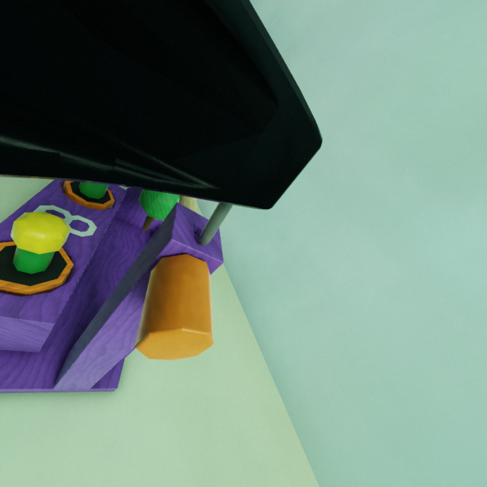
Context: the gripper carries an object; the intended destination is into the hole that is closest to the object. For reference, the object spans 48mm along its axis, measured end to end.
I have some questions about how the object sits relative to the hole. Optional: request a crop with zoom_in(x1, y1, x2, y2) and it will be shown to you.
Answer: zoom_in(170, 180, 270, 280)
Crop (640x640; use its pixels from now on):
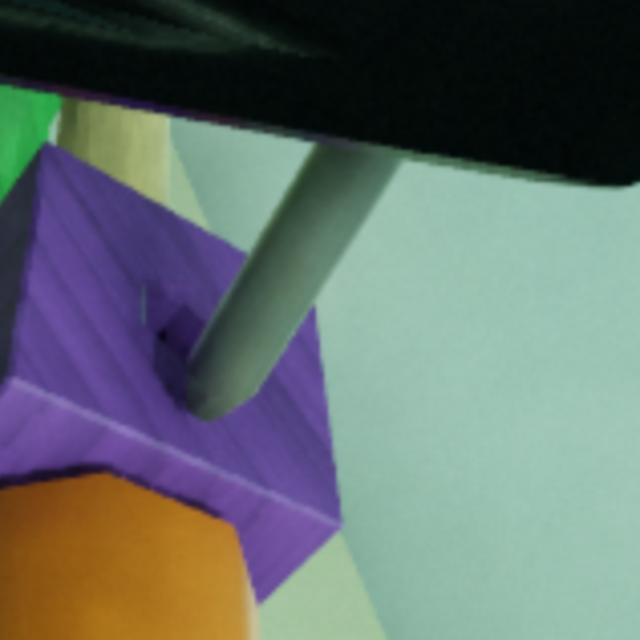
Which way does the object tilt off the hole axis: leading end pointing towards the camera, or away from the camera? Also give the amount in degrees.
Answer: Away, 4°
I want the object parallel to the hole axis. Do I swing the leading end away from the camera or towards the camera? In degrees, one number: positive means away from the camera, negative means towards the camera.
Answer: -4
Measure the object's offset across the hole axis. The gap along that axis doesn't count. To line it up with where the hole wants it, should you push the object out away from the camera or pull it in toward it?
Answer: Push out
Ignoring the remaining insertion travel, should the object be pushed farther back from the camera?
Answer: Yes.
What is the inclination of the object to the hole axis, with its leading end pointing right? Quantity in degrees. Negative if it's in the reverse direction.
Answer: +9
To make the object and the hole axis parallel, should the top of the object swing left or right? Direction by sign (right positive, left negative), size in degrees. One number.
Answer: +9
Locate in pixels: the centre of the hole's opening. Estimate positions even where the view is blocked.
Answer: [191, 325]
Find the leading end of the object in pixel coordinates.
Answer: [199, 411]
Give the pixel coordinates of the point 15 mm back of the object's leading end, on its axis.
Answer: [320, 214]
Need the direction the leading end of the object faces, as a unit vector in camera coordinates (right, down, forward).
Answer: [-0.53, 0.68, 0.50]
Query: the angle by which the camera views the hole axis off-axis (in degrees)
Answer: 59°
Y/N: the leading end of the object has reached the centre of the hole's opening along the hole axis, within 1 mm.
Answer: Yes
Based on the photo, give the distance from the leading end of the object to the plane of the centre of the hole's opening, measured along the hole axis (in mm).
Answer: 0.6 mm
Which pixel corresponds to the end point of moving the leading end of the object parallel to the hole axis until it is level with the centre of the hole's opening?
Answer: [194, 417]
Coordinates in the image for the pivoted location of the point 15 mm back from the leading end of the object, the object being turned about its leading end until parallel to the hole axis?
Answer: [360, 235]
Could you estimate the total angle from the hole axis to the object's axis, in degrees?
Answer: 9°
